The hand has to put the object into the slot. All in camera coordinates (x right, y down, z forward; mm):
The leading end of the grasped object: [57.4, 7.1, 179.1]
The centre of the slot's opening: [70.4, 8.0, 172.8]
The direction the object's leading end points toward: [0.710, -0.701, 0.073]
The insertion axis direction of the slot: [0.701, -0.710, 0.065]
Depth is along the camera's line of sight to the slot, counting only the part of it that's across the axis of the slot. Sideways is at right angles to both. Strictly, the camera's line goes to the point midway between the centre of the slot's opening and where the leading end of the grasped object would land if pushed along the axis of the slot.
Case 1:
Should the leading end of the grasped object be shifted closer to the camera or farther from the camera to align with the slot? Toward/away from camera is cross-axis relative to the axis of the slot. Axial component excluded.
Closer
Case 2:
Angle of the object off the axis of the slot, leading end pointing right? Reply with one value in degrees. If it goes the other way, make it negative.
0.6
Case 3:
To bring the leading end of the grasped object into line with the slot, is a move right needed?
Yes
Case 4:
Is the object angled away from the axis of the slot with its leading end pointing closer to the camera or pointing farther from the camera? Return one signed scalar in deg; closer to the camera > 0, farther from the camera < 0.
-0.7
